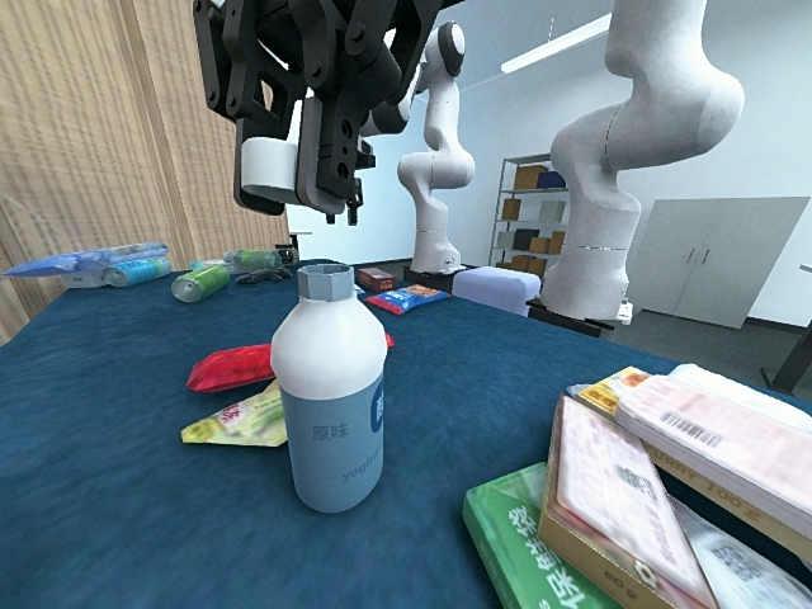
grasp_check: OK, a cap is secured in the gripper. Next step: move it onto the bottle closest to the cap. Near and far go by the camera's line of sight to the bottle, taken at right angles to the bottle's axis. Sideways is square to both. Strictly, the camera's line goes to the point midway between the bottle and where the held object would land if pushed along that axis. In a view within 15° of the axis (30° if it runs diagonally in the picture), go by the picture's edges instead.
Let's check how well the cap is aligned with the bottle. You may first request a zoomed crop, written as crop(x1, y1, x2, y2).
crop(150, 90, 400, 340)
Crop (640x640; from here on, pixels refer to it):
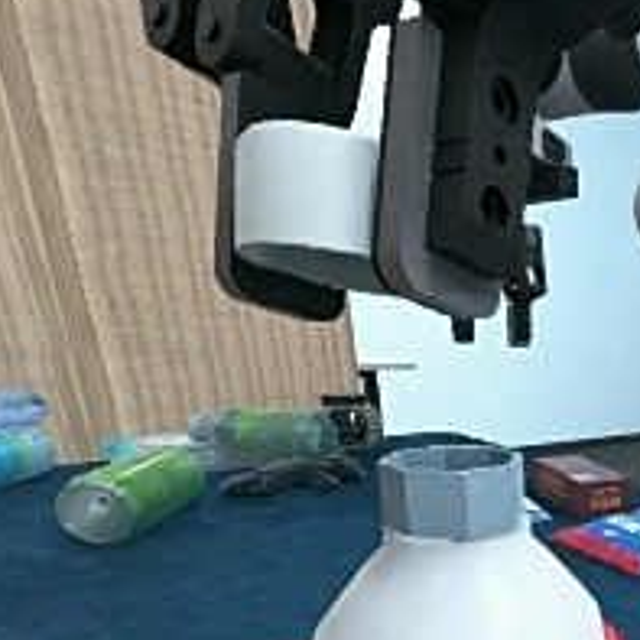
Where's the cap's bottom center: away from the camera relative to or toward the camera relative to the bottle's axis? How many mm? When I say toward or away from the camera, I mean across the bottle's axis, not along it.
Hard to tell from this view: somewhere between 14.0 mm toward and 1.0 mm away. A closer look or another angle would help.
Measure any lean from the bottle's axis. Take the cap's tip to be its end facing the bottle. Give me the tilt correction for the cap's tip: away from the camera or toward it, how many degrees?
Away from the camera, 8°
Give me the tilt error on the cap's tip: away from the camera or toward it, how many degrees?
Toward the camera, 8°
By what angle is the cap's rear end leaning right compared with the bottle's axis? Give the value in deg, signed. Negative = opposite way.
7
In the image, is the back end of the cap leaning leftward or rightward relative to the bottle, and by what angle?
Rightward, 7°
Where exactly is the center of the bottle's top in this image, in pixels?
[453, 457]
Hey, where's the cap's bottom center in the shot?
[355, 275]
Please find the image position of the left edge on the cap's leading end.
[238, 254]
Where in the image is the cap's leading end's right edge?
[459, 293]
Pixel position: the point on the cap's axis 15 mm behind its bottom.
[357, 185]
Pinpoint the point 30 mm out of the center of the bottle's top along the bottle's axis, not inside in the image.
[441, 311]
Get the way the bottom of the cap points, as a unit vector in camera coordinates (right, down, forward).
[-0.10, 0.98, 0.17]
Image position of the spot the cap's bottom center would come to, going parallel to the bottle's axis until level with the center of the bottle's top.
[378, 468]
